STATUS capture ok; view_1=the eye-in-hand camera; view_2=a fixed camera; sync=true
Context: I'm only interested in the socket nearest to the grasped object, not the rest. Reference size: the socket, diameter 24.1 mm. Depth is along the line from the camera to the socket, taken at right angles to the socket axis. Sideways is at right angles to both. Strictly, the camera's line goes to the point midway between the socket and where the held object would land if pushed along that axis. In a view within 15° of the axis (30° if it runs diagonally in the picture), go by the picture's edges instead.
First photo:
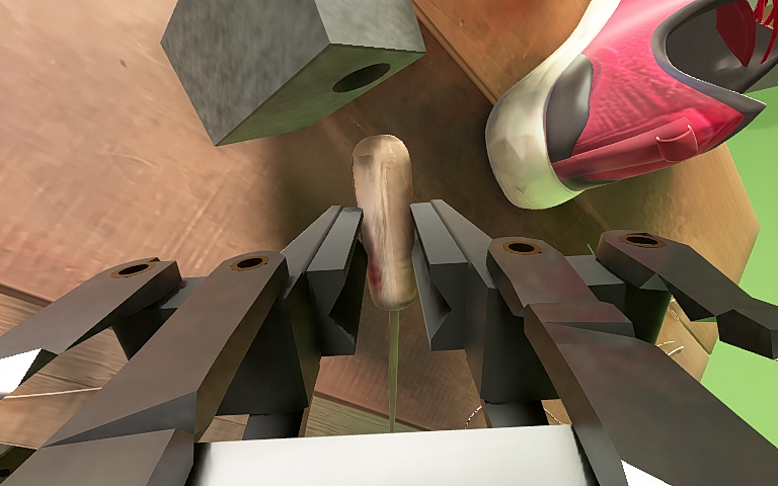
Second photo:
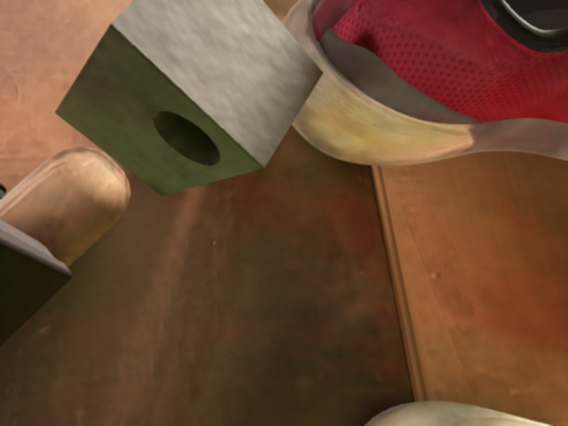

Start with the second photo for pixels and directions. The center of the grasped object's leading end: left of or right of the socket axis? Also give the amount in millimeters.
Left, 11.7 mm

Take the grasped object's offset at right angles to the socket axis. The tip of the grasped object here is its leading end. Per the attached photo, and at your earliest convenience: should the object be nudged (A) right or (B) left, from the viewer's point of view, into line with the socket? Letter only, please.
A

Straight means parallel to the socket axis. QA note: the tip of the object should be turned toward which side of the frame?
Left

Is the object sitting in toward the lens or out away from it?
in

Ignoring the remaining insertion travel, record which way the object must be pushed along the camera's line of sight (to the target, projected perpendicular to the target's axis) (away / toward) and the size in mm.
Away, 10.0 mm

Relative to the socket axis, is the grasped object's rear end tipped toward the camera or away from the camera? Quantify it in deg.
Away, 12.5°

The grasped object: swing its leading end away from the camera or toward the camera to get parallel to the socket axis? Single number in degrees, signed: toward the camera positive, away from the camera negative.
-12.5

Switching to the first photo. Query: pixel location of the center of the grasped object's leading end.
(378, 135)

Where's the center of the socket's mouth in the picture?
(361, 78)

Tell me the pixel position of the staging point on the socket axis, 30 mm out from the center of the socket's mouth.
(388, 154)

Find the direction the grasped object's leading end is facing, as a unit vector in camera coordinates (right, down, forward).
[-0.09, -0.94, -0.33]

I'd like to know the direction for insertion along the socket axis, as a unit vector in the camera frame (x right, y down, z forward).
[-0.35, -0.90, -0.27]

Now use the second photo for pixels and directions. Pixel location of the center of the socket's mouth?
(186, 139)

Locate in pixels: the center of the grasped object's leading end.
(114, 163)

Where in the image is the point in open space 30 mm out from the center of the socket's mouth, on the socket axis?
(129, 216)

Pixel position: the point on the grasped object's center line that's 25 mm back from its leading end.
(37, 232)

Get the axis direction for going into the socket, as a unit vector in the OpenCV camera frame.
[0.45, -0.80, 0.40]

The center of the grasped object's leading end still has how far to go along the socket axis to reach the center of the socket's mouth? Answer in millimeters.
22.6 mm

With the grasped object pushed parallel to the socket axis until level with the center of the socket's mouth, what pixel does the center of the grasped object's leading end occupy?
(162, 103)

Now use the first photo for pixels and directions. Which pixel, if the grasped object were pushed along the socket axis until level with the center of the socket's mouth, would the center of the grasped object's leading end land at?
(353, 68)
